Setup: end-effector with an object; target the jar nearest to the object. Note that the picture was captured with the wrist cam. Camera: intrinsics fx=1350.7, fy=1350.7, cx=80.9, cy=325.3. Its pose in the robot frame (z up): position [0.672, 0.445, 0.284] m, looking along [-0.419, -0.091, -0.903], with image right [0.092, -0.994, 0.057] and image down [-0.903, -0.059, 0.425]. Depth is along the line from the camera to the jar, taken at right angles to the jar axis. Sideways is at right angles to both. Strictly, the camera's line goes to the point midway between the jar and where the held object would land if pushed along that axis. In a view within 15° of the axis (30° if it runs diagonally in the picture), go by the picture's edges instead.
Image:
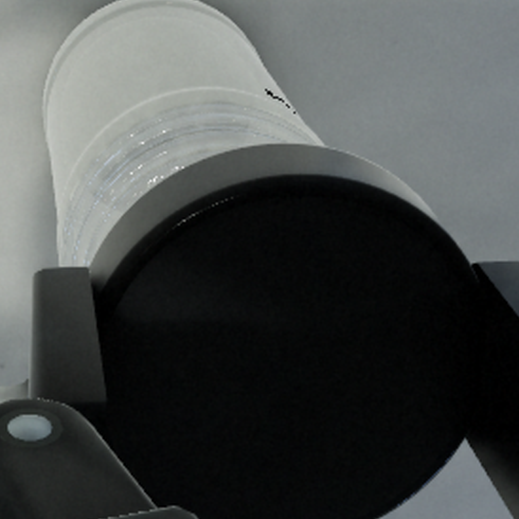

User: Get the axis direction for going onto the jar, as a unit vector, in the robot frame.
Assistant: [0.00, 0.00, -1.00]
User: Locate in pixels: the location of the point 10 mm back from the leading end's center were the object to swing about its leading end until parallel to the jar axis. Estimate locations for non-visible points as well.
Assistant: (284, 365)
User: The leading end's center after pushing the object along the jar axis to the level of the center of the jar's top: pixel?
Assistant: (233, 246)
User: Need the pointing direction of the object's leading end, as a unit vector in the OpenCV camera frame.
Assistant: [-0.05, -0.42, 0.91]
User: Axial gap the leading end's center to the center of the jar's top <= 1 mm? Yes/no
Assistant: no
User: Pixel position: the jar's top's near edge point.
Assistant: (173, 162)
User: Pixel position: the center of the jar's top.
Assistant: (224, 288)
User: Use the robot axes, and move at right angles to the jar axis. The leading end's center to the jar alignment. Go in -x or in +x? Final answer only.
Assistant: -x
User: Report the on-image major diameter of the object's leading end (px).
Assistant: 393 px
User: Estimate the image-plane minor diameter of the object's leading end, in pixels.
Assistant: 347 px
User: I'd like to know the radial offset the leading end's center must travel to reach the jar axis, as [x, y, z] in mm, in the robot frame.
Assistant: [-6.8, 0.4, 0.0]
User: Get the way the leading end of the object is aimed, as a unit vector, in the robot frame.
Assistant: [-0.01, -0.01, -1.00]
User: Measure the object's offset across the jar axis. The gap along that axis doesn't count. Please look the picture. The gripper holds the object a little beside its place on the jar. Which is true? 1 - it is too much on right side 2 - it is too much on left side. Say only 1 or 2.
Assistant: 1
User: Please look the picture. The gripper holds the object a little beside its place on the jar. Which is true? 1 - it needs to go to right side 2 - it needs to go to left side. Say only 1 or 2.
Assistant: 2
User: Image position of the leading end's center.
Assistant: (269, 329)
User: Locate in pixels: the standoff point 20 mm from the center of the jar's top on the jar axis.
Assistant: (247, 347)
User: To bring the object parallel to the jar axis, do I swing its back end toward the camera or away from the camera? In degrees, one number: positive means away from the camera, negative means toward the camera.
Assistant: 1
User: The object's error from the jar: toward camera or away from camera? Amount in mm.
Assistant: Toward camera, 5.8 mm.
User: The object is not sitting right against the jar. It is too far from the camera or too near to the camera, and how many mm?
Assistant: Too near to the camera, by 5.8 mm.
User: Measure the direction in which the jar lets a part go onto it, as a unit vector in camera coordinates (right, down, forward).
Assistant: [-0.06, -0.42, 0.90]
